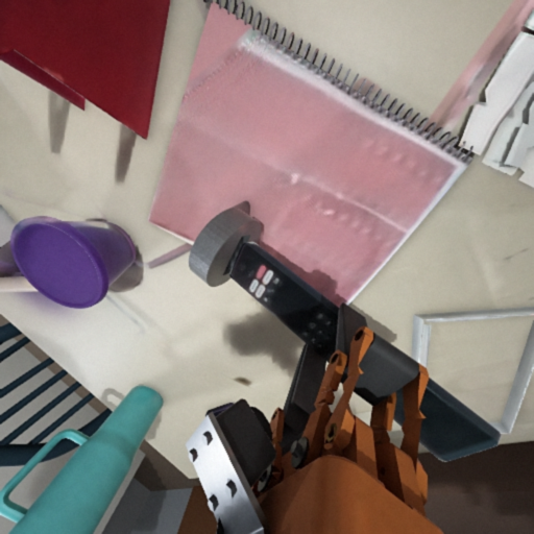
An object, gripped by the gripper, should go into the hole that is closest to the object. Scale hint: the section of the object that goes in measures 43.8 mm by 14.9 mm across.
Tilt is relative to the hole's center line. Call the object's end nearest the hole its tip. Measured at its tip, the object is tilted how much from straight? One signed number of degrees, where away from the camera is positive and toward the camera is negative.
+3.2°
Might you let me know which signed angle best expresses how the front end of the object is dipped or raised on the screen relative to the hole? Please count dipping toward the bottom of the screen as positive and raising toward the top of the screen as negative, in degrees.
-2.2°
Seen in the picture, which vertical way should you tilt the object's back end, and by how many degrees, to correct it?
Up, 2.2°
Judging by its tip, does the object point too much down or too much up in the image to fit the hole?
up
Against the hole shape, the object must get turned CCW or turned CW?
CW
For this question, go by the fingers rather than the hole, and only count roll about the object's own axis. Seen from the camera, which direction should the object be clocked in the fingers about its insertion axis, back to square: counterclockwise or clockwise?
clockwise
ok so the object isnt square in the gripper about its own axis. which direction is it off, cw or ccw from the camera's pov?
ccw
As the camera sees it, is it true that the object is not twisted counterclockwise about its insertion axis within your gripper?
No
